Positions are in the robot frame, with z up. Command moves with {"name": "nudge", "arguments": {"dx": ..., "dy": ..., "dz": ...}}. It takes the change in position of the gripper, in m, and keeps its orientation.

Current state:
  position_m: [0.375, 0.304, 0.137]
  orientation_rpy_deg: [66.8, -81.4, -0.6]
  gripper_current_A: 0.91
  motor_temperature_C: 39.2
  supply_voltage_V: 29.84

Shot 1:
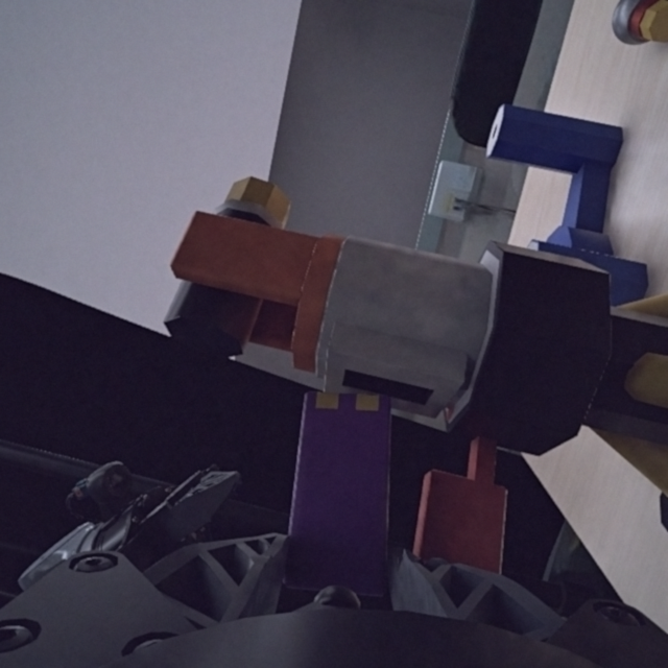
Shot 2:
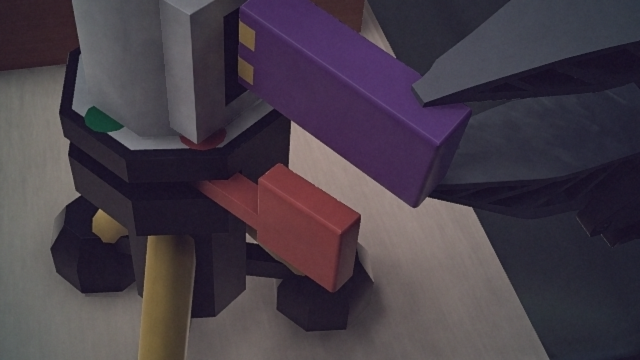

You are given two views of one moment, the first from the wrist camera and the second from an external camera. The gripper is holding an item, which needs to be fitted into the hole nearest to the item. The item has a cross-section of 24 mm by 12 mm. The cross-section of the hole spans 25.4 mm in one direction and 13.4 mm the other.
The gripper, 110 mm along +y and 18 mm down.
{"name": "nudge", "arguments": {"dx": 0.000, "dy": 0.110, "dz": -0.018}}
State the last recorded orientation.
[66.8, -81.4, -0.6]
